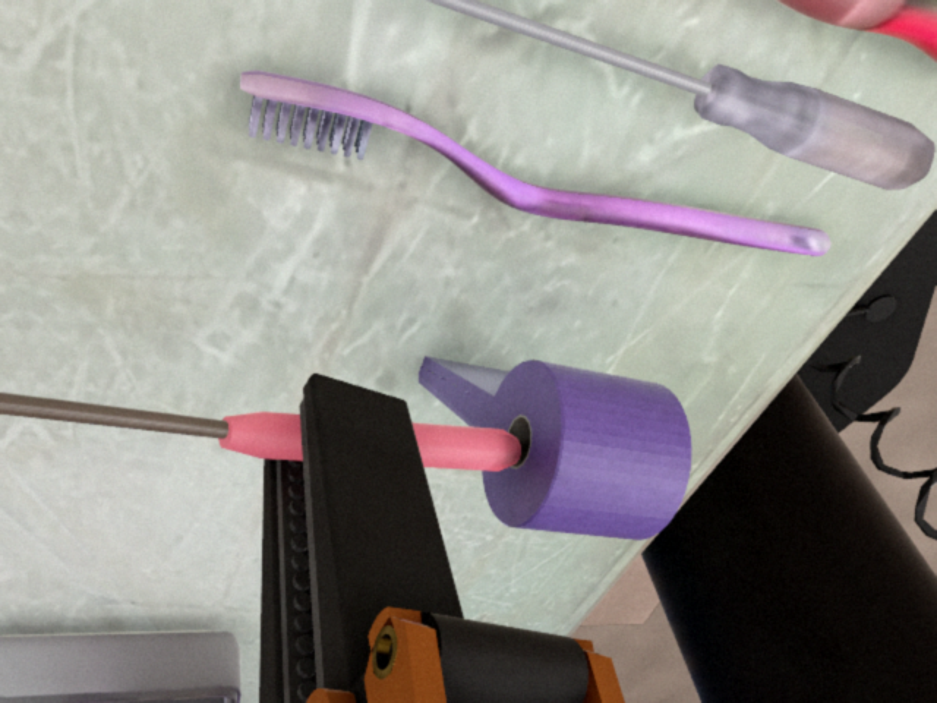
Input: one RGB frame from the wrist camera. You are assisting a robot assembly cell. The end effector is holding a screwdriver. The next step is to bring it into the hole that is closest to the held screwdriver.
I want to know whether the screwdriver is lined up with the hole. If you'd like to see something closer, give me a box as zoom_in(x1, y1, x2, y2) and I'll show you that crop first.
zoom_in(370, 360, 580, 570)
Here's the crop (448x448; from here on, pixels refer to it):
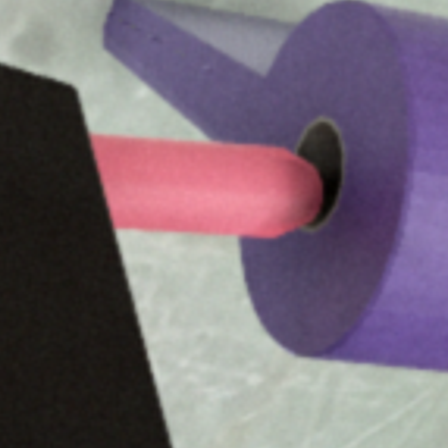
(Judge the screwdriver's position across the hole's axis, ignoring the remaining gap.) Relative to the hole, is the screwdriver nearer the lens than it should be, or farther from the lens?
Nearer
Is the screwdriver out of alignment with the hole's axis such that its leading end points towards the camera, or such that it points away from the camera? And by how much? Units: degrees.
away, 16°
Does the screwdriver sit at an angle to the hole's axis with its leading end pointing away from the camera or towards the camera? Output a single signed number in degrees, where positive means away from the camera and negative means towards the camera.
16
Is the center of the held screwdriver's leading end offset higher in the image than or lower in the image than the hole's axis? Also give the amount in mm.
lower, 2.3 mm
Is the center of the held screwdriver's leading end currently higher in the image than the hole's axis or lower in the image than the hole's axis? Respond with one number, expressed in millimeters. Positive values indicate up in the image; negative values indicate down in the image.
-2.3
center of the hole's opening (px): [316, 174]
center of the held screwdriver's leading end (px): [301, 193]
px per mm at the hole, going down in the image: 8.9
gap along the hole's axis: 2.9 mm
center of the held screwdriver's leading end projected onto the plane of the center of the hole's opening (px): [324, 197]
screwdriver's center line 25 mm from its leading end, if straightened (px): [93, 164]
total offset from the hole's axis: 3.5 mm
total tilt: 17°
